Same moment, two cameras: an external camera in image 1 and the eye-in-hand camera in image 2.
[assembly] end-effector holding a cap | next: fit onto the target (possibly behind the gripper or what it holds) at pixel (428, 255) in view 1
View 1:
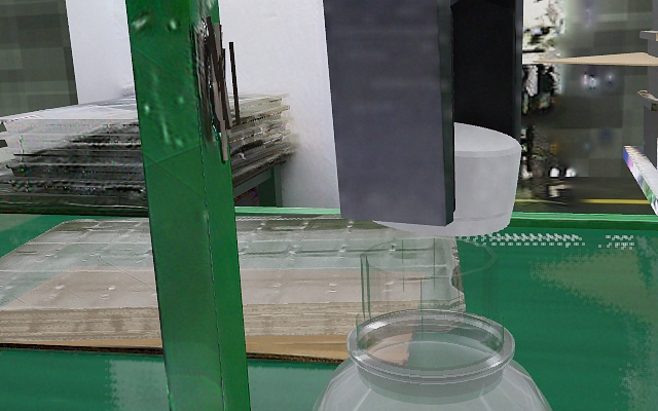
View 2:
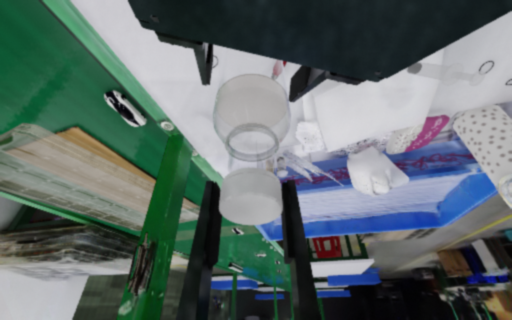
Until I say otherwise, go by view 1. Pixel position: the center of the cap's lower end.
(428, 209)
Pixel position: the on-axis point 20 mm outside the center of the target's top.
(426, 174)
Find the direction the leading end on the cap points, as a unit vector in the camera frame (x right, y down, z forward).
[-0.08, 0.95, 0.29]
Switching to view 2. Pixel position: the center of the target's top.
(252, 171)
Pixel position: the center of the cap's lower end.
(251, 186)
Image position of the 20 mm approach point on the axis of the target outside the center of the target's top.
(252, 198)
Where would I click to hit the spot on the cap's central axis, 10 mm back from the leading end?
(251, 199)
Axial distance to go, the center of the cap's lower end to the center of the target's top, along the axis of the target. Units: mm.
11.4 mm
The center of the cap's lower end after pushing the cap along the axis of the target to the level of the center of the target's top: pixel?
(251, 171)
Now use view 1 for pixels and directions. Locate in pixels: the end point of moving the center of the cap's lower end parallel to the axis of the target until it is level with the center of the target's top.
(429, 255)
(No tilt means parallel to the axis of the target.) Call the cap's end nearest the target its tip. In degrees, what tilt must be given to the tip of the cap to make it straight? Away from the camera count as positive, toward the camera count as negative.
-3°
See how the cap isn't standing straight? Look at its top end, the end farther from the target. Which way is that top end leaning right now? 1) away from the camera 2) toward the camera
2
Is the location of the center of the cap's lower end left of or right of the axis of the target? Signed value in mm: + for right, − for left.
0.3
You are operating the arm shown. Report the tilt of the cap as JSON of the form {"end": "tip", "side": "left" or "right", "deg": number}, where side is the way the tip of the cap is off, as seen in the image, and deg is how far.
{"end": "tip", "side": "left", "deg": 8}
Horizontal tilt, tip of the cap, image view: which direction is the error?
Left
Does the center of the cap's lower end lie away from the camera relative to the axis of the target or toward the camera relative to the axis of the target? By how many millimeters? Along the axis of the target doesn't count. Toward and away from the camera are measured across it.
0.5 mm away
